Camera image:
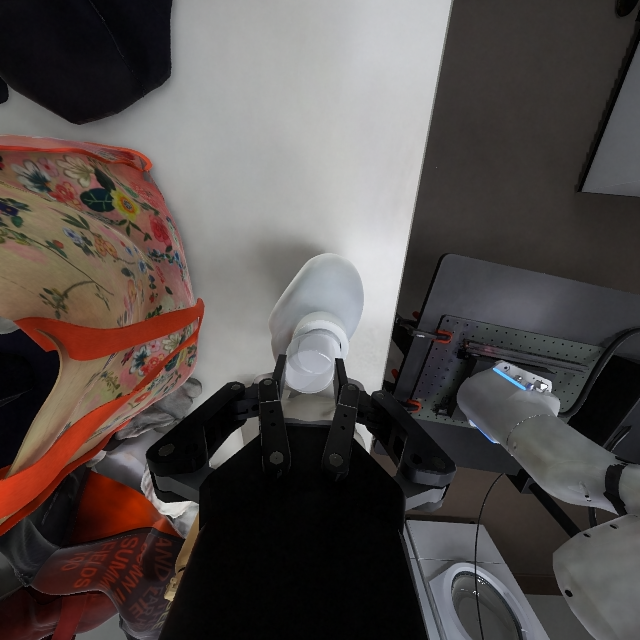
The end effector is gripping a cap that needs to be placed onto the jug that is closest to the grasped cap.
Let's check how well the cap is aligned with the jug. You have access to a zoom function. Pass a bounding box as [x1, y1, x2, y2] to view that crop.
[260, 310, 360, 410]
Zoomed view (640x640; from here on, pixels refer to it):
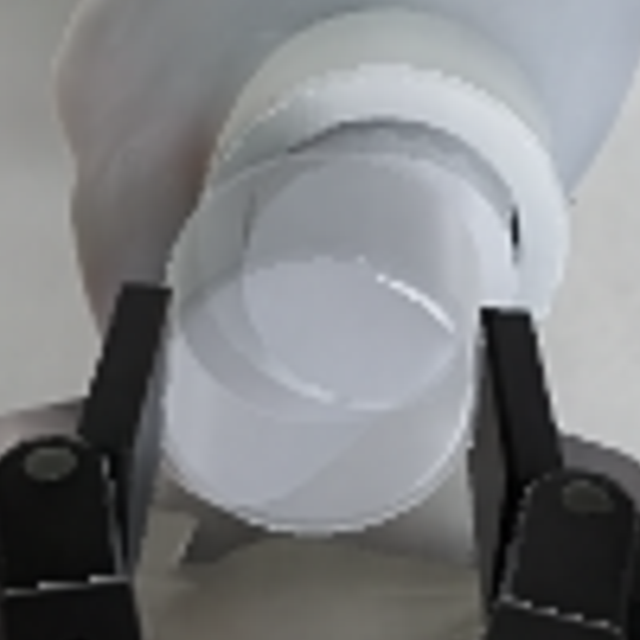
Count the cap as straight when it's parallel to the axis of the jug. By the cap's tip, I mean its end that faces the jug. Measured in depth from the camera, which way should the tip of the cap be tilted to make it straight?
Away from the camera
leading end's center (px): (324, 292)
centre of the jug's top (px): (379, 282)
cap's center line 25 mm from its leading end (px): (319, 396)
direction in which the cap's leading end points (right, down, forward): [-0.01, -0.39, 0.92]
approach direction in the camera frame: [0.00, -0.32, 0.95]
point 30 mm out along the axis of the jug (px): (379, 391)
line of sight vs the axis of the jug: 27°
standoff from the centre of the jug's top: 3 mm
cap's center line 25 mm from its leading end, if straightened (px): (318, 384)
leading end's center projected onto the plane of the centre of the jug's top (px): (325, 281)
